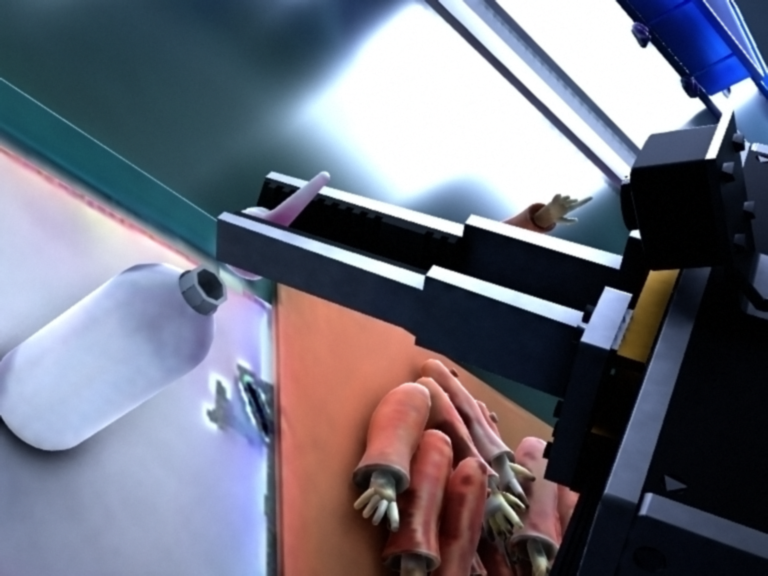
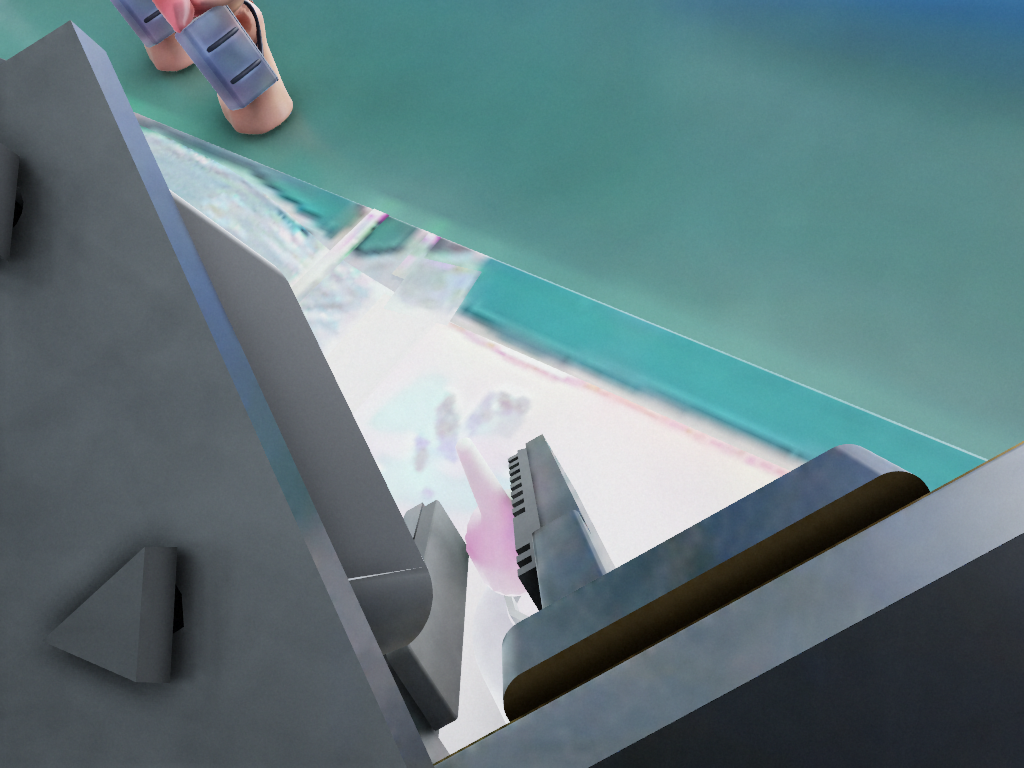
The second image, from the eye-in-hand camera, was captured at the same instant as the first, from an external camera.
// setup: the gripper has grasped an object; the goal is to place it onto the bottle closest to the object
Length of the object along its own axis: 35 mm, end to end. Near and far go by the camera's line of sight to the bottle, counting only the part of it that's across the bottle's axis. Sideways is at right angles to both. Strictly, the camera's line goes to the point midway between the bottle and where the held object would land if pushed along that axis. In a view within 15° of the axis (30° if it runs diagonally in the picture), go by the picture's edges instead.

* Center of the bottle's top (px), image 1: (210, 284)
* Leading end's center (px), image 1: (241, 255)
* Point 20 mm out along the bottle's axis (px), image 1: (262, 248)
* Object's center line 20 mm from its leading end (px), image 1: (288, 210)
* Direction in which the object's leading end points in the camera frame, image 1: [-0.67, 0.55, 0.50]
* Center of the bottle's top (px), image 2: (534, 593)
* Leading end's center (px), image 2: (520, 557)
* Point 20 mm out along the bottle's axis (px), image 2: (512, 550)
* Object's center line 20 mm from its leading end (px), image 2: (488, 497)
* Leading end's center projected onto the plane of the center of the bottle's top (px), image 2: (534, 584)
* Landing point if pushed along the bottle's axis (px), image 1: (207, 278)
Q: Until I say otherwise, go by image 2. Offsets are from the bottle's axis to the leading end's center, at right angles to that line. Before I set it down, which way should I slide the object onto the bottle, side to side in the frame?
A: Left
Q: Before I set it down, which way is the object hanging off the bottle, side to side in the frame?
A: Right
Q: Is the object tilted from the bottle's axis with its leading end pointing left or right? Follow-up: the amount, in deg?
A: 1 degree right
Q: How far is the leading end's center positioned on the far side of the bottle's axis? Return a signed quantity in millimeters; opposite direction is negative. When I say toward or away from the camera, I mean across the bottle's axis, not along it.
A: 1.6
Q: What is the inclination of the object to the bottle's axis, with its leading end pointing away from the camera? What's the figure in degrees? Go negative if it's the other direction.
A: -7
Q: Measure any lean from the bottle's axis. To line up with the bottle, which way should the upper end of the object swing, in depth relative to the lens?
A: Toward the lens
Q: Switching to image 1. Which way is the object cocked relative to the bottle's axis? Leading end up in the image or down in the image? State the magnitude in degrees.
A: 7 degrees down
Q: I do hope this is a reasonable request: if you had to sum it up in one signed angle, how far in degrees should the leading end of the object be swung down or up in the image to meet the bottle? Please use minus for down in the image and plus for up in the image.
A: +7°
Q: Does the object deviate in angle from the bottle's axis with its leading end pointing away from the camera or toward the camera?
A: Away
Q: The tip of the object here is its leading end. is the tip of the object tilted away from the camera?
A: yes
